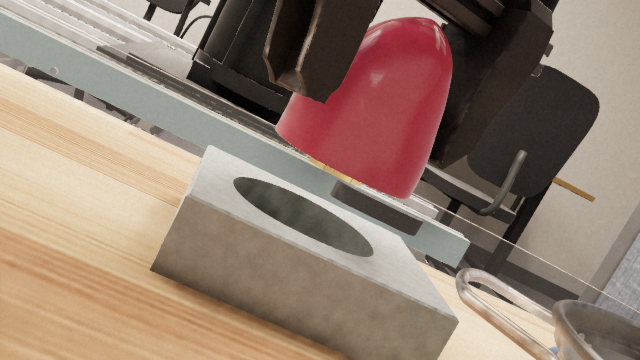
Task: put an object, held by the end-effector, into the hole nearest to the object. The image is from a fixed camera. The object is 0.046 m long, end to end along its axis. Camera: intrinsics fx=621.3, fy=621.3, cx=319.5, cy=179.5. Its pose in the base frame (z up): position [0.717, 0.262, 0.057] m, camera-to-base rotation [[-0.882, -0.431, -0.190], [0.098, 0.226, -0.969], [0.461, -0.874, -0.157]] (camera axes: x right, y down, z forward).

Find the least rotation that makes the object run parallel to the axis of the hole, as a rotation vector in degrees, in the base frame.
[1, 0, 0]

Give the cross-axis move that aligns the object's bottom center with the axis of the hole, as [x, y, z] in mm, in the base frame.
[3.6, 5.1, 0.0]

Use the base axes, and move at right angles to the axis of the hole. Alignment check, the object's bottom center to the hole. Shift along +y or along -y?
+y

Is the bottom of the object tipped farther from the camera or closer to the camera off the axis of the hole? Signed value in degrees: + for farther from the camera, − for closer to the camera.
1

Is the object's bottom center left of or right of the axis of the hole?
Right

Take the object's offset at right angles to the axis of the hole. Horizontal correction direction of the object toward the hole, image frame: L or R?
L

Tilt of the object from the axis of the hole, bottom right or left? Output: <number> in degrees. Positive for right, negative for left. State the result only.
0

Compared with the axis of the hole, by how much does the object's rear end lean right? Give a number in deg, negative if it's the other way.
0

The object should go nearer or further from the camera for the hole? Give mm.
Nearer, 5.7 mm.

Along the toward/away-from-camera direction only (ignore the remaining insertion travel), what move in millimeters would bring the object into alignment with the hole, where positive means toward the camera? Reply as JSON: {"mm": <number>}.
{"mm": 5.7}

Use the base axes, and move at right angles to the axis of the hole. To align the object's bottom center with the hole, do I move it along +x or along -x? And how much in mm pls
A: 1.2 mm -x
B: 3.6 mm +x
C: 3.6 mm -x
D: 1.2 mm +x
B

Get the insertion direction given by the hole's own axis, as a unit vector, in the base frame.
[0.00, 0.00, -1.00]
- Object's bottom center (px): [342, 162]
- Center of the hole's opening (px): [304, 214]
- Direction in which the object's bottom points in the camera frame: [-0.46, 0.87, 0.17]
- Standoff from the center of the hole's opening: 16.8 mm
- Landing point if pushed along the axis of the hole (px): [314, 214]
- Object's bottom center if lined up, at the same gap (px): [332, 160]
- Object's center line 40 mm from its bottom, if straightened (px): [411, 32]
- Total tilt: 1 degree
